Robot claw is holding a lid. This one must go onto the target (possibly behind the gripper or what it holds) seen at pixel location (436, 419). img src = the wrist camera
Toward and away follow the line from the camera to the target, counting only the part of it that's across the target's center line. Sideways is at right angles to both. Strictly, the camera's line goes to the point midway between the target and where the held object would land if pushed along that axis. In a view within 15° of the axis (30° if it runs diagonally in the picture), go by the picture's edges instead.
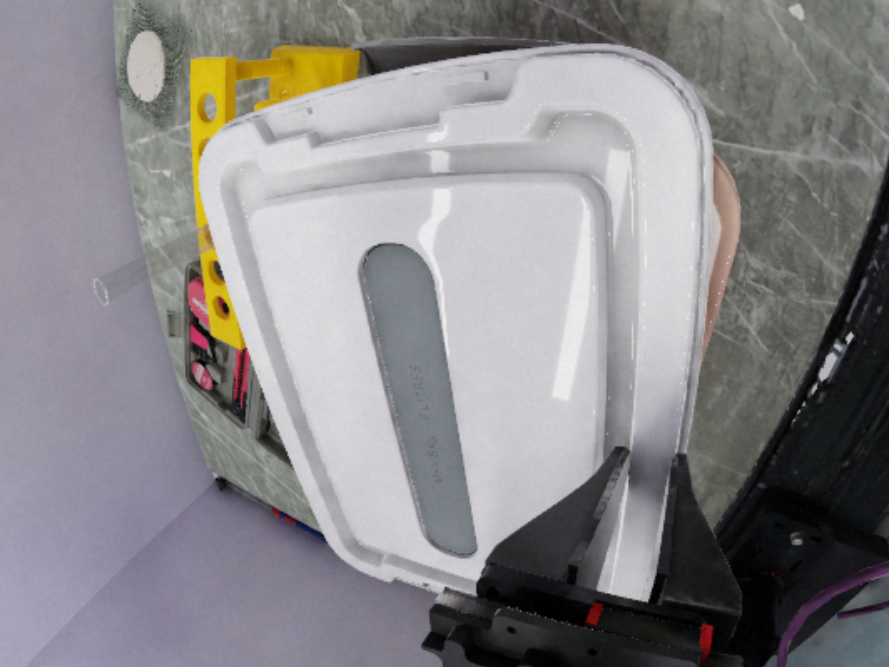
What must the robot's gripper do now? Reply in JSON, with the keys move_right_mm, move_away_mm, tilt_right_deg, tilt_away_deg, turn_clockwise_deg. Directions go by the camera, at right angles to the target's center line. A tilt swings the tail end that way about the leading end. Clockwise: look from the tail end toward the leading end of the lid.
{"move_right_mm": -0.5, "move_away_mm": 11.5, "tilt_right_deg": 0, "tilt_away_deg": 0, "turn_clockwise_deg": 11}
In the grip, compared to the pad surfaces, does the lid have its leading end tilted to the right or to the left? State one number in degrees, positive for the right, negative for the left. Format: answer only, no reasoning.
0
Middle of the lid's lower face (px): [443, 411]
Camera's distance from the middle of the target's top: 24.2 cm
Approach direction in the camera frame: [0.43, -0.54, 0.72]
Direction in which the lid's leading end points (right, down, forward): [0.44, -0.54, 0.72]
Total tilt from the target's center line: 0°
